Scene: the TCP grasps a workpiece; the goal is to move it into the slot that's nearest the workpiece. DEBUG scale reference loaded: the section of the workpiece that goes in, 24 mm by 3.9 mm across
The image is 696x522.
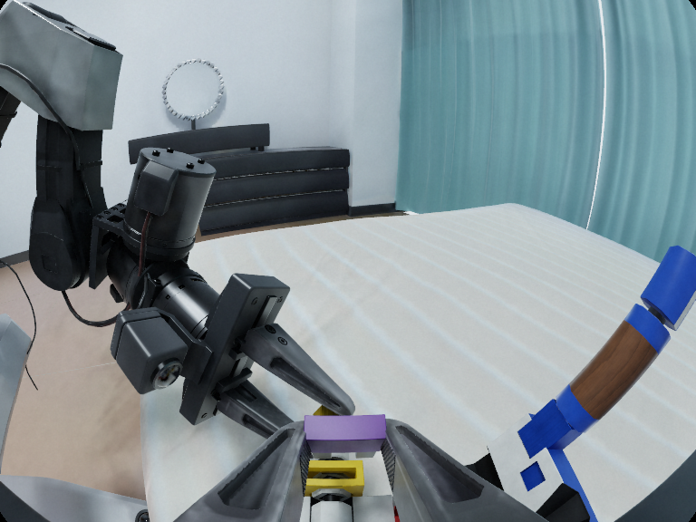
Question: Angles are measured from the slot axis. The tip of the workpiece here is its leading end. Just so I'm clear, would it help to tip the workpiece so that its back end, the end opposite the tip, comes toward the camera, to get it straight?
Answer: No
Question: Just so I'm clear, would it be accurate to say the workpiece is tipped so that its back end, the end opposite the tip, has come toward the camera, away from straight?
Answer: Yes
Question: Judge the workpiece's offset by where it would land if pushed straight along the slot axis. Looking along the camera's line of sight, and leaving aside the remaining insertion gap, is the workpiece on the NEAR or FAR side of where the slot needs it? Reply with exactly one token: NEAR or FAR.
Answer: NEAR
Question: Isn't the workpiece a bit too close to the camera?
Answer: Yes
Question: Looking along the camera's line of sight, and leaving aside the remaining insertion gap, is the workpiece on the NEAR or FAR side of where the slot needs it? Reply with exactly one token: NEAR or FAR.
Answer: NEAR
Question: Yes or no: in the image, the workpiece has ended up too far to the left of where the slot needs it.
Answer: No
